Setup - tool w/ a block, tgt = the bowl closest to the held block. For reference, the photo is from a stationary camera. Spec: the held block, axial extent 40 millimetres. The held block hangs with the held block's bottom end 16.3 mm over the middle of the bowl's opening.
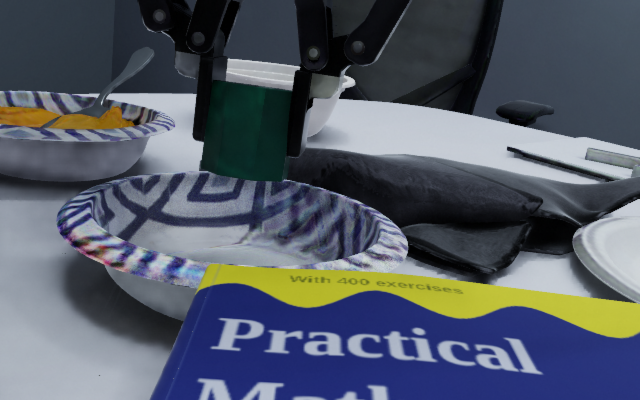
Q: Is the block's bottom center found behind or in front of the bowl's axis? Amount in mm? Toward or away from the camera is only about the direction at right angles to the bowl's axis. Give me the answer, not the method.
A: behind, 6.0 mm
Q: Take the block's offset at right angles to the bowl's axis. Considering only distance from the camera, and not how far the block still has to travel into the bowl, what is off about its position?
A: It is too far from the camera
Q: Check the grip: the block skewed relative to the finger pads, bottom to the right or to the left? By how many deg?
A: right, 1 degree
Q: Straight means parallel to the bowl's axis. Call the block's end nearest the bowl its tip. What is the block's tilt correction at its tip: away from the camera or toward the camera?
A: The tip needs 7° away from the camera.
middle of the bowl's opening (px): [240, 211]
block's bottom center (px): [244, 173]
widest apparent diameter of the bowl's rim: 289 px
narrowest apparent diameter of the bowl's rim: 92 px
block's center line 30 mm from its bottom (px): [253, 107]
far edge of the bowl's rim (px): [243, 175]
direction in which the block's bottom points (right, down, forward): [-0.15, 0.98, 0.16]
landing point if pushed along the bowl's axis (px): [241, 207]
